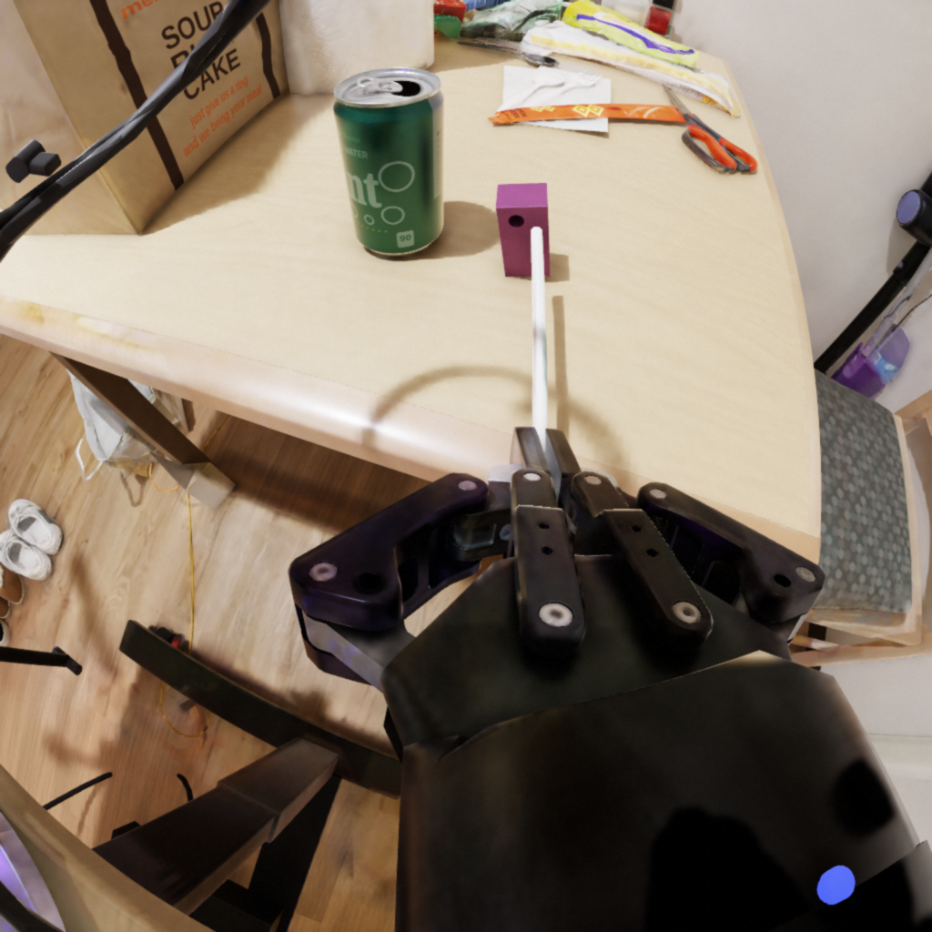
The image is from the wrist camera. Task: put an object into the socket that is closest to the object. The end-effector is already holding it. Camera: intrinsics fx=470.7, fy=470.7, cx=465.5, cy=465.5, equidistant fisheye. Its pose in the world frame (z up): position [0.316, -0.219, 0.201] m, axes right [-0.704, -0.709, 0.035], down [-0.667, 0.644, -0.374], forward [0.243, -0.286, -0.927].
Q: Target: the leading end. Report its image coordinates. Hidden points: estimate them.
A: (536, 231)
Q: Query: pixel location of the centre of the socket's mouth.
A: (516, 221)
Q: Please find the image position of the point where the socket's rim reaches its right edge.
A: (524, 221)
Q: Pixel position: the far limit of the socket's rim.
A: (516, 227)
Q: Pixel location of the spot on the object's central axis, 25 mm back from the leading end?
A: (537, 263)
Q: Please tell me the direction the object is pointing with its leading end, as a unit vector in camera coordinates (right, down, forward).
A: [0.07, -0.92, 0.38]
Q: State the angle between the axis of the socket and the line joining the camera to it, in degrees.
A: 38
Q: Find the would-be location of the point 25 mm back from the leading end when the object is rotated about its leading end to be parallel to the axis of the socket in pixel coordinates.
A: (536, 264)
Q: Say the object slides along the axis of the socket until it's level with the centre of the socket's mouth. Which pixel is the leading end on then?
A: (536, 215)
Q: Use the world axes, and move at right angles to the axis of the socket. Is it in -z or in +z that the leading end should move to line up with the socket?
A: -z
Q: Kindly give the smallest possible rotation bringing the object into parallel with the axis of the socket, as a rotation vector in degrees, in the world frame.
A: [0, 0, -1]
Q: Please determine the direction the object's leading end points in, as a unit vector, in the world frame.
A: [0.66, -0.75, -0.01]
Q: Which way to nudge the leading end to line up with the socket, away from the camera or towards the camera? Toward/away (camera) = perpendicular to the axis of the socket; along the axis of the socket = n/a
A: Away
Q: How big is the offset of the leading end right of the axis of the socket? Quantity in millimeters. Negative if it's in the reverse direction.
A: 10.4
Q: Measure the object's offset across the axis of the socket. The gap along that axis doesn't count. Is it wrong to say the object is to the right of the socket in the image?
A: No
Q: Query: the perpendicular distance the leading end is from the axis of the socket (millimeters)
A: 11.1
